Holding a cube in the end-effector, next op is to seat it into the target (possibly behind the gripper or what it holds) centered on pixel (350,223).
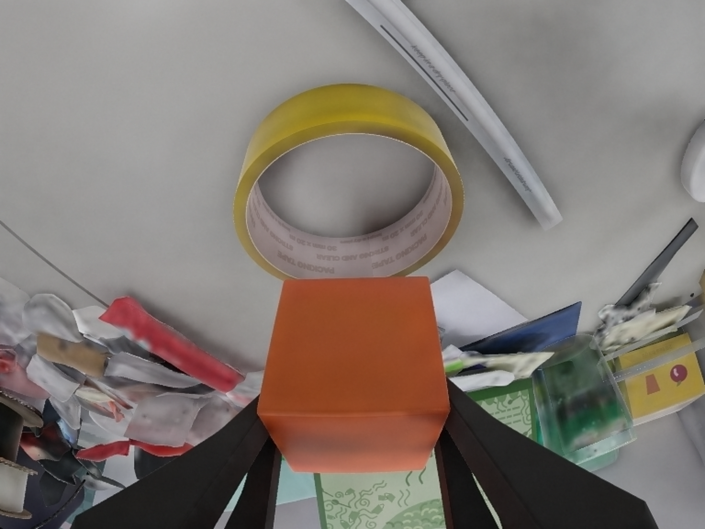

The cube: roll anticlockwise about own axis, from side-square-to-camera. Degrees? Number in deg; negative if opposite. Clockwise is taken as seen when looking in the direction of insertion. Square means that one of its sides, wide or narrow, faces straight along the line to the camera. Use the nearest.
1
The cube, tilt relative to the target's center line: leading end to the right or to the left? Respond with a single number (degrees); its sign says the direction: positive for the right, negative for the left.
3
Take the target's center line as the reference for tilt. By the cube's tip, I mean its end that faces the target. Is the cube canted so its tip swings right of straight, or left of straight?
Right
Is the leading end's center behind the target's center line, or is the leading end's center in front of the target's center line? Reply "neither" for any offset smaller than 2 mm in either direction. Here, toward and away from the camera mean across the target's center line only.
Behind
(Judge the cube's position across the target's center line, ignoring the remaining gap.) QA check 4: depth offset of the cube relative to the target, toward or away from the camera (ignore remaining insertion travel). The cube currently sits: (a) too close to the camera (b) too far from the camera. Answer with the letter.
b
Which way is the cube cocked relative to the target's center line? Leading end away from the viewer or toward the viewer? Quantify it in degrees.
9 deg away
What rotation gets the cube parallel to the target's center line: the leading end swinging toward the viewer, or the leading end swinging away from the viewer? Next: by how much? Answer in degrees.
9 deg toward
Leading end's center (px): (357,325)
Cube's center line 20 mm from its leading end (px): (358,370)
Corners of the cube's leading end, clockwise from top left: (283,277), (428,274), (414,360), (303,362)
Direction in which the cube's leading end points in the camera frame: [0.00, -0.66, 0.76]
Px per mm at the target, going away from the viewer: 2.0
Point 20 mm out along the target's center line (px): (354,264)
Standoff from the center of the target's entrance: 28.6 mm
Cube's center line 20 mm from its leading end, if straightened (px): (361,374)
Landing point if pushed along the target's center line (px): (352,267)
